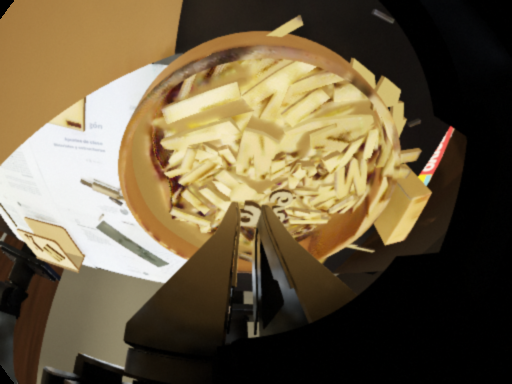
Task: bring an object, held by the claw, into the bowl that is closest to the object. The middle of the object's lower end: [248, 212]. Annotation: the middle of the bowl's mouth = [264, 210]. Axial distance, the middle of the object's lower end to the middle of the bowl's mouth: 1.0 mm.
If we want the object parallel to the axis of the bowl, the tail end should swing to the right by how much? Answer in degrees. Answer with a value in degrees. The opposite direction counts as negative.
1

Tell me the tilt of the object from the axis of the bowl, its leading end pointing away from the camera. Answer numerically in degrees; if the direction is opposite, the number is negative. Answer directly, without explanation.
0

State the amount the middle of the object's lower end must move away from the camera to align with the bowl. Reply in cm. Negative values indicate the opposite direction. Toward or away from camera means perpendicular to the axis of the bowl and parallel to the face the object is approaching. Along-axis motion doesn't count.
-0.02

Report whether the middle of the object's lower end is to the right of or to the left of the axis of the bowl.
left

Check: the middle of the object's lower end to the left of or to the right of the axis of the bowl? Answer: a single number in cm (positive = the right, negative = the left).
-0.83

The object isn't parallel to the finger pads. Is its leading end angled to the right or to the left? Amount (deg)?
Unclear from this view: somewhere between 17° left and 24° right. A closer look or another angle would help.
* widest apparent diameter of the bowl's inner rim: 270 px
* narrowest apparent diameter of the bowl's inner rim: 210 px
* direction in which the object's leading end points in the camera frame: [-0.02, -0.69, 0.72]
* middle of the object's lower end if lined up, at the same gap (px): [264, 211]
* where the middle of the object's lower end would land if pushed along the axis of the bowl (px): [248, 211]
